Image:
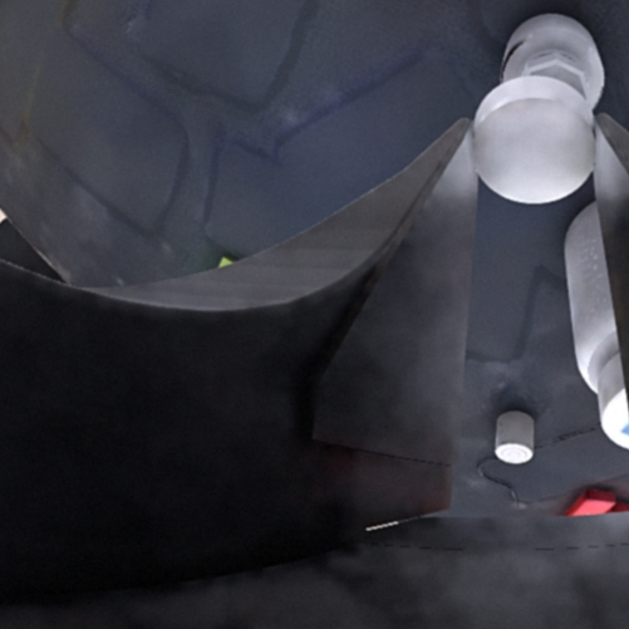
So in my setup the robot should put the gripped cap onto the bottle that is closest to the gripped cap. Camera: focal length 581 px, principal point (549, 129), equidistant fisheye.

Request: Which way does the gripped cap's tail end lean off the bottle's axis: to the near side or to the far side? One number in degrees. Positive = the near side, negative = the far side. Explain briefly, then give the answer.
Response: If it were straight, the gripped cap would be seen about 23° from end-on
It's seen about 31° from end-on
Its tail end leans 31 - 23 = 8° to the far side, so its leading end points to the near side
So: -8
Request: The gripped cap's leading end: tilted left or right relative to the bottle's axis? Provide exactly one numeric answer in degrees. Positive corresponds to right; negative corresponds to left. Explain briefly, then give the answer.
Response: Leading end at (534, 127)
10 mm back along its center line: (534, 151)
If it were straight, that would be at (534, 145)
The difference has a component of 0.0 px left
At about 4.77 px/mm, that's 0.0 / 4.77 = 0.0 mm
Its tail end leans asin(0.0 / 10) = 0° that way
So: 0
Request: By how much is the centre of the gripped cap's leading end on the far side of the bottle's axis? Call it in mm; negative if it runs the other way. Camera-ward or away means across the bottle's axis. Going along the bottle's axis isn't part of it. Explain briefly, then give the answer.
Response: Leading end at (534, 127), bottle at (553, 96)
Gap along the axis ≈ 34.4 mm
Pushed straight on, it lands at (534, 80)
Its miss has a component of 17.1 px to the near side
Scale that way ≈ 3.36 px/mm
Offset = 17.1 / 3.36 = 5.1 mm
So: -5.1
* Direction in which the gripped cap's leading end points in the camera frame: [-0.03, -0.51, 0.86]
